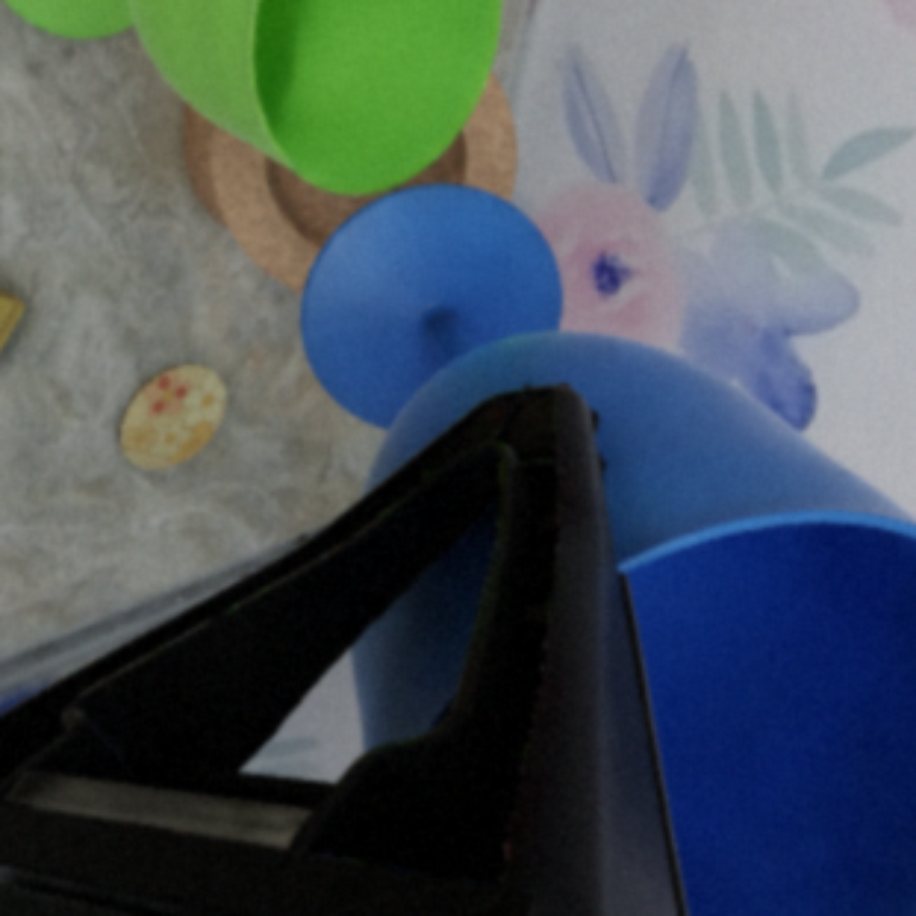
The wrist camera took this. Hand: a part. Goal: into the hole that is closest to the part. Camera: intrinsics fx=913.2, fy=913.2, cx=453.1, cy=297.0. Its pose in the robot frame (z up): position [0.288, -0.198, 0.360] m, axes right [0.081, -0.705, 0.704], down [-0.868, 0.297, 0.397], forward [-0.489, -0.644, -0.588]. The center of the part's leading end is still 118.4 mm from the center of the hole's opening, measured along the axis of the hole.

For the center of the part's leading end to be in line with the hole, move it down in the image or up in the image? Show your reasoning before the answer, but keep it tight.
Leading end at (434, 313), hole at (367, 164)
Gap along the axis ≈ 118.4 mm
Pushed straight in, it lands at (392, 203)
Its miss has a component of 40.8 px down in the image
Scale that way ≈ 2.46 px/mm
Offset = 40.8 / 2.46 = 16.6 mm
=> Up
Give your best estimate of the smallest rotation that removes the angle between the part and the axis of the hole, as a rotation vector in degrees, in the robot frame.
[-4, 0, 1]
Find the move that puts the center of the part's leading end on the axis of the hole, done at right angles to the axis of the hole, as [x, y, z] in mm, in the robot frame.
[15.8, 6.8, -8.1]
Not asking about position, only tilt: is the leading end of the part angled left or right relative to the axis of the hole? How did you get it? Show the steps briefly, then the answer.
Leading end at (434, 313)
50 mm back along its center line: (480, 389)
If it were straight, that would be at (465, 393)
The difference has a component of 15.3 px right
At about 4.25 px/mm, that's 15.3 / 4.25 = 3.6 mm
Its rear end leans asin(3.6 / 50) = 4° that way, so its leading end points left
=> Left
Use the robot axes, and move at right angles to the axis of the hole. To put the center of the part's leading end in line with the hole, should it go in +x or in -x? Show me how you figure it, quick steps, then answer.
Move right ≈ -9.4 mm, along [0.06, -0.81, 0.58]
Move down in the image ≈ -16.6 mm, along [-0.99, 0.04, 0.16]
x: -9.4 × 0.06 + -16.6 × -0.99 = 15.9 mm
=> +x
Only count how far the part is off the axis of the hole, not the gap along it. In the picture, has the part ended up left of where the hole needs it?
No
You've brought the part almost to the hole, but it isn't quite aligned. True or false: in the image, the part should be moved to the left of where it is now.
True
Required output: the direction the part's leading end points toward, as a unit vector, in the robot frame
[-0.17, -0.52, -0.83]
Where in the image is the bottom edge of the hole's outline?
(371, 259)
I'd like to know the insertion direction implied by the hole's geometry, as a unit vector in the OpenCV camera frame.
[-0.16, -0.36, 0.92]
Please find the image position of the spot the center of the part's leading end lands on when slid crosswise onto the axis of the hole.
(400, 259)
